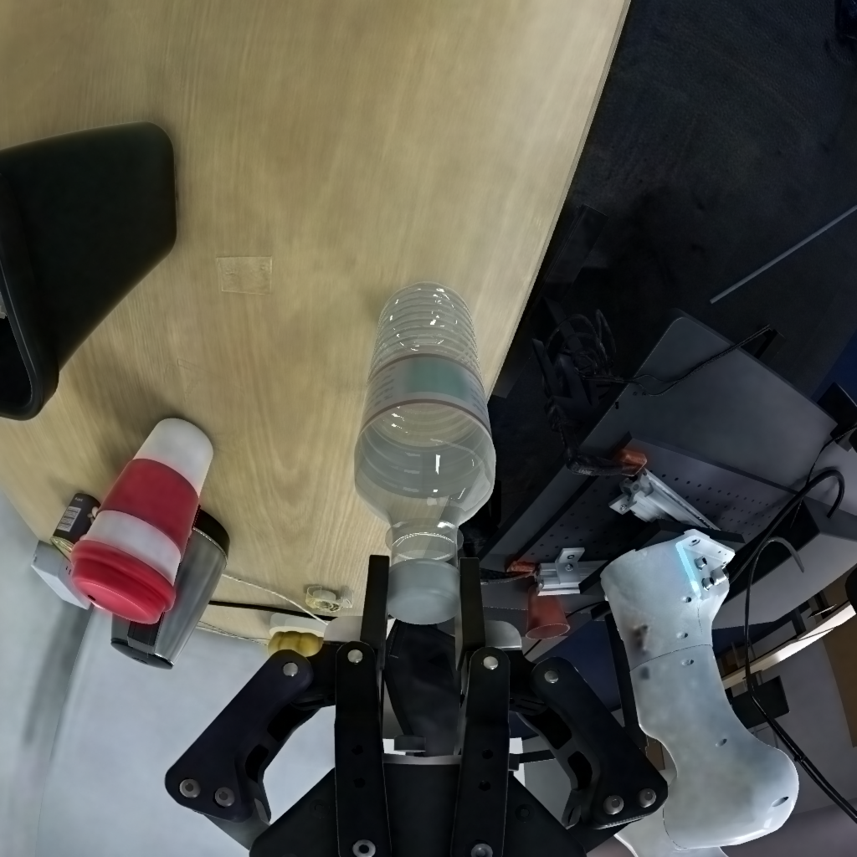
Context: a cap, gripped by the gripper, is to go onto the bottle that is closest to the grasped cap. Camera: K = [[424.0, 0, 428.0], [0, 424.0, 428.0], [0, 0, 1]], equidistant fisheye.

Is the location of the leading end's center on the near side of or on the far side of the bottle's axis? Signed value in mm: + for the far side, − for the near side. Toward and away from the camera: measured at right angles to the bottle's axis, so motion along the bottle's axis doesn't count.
0
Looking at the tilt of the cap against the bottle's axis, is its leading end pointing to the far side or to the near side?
Far side
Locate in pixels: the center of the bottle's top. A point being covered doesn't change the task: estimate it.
(424,550)
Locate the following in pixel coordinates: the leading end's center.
(423,580)
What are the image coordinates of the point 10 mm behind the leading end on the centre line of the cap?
(422,603)
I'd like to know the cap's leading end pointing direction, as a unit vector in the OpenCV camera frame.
[0.01, -0.61, 0.79]
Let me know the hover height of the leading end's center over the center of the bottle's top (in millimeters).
13
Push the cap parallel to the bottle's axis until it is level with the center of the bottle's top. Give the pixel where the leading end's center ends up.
(423,549)
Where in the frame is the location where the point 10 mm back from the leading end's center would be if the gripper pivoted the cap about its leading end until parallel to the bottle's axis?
(422,604)
